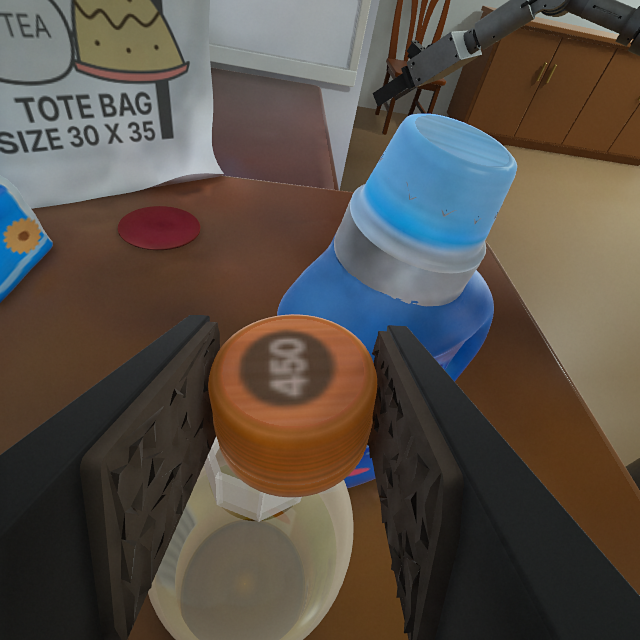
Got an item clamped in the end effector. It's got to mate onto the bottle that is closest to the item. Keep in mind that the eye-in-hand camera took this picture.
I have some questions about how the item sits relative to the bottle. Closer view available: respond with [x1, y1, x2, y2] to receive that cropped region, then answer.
[150, 340, 430, 620]
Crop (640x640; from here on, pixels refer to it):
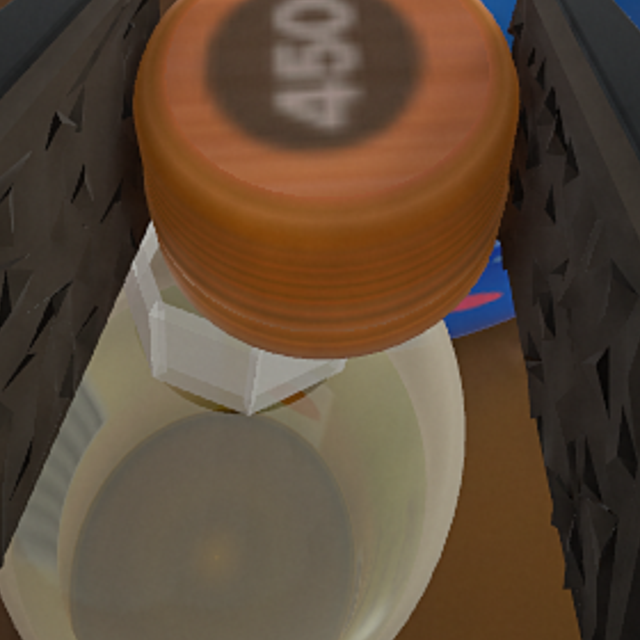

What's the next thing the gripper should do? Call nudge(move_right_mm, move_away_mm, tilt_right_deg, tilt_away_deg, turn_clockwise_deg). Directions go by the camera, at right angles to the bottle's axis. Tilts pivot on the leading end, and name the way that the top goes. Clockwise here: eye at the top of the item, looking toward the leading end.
nudge(-6.2, -0.7, 7, -2, 0)
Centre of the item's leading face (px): (329, 191)
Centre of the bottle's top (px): (259, 214)
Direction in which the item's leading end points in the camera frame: [-0.04, 0.74, 0.67]
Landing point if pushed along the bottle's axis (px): (323, 217)
